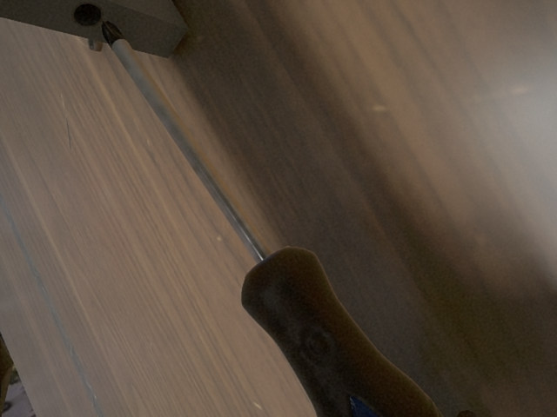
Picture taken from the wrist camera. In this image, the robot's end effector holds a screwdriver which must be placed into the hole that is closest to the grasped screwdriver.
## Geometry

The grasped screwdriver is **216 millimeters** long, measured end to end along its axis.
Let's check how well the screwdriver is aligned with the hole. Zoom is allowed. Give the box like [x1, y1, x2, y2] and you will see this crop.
[60, 0, 160, 100]
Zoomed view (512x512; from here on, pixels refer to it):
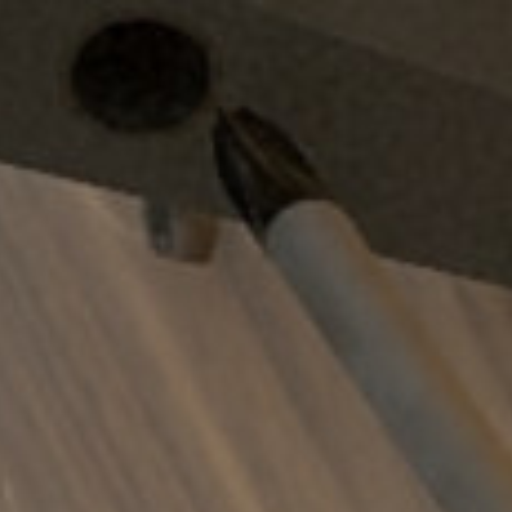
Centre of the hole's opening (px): (142, 77)
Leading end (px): (228, 119)
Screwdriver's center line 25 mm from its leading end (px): (412, 390)
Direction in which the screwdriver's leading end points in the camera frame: [-0.57, -0.81, 0.14]
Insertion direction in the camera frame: [-0.51, -0.85, 0.15]
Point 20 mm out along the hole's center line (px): (267, 302)
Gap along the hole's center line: 5.8 mm
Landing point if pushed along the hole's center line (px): (192, 56)
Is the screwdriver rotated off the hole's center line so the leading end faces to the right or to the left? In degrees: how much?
Left, 4°
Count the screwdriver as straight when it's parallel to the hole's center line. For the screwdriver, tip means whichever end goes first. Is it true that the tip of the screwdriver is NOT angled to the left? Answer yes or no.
no
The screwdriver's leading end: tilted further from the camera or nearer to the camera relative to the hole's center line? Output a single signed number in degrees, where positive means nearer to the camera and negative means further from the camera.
0
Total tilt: 4°
